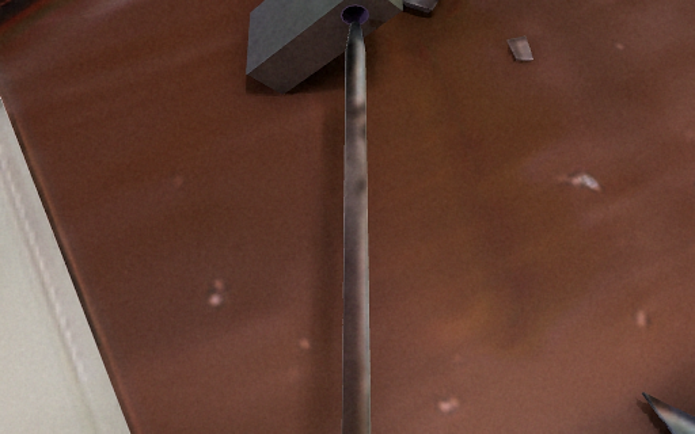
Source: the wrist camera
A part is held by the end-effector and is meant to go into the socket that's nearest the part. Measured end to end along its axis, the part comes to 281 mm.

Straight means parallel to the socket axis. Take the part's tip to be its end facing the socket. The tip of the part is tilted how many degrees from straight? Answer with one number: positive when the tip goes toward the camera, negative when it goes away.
-5.0°
